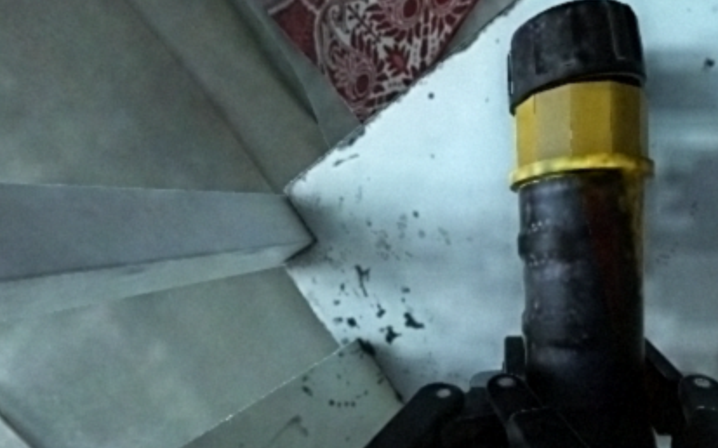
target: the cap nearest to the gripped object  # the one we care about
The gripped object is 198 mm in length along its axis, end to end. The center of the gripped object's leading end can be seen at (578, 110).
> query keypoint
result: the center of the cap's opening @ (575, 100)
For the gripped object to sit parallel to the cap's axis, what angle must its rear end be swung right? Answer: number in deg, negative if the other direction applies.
+5
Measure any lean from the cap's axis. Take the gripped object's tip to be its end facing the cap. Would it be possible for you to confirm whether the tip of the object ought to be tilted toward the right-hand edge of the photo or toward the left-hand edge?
It ought to be tilted toward the left-hand edge.
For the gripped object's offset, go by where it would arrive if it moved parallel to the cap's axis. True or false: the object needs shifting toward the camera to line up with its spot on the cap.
False
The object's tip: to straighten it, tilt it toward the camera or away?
Toward, by 5°.
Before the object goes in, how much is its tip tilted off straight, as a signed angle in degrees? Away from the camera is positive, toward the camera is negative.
+5°
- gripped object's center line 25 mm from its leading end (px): (579, 182)
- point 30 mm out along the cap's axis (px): (584, 179)
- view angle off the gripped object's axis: 70°
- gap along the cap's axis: 8 mm
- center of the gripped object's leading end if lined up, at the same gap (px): (578, 121)
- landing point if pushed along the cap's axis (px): (575, 88)
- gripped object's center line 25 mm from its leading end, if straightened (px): (586, 182)
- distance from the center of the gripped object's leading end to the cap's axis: 15 mm
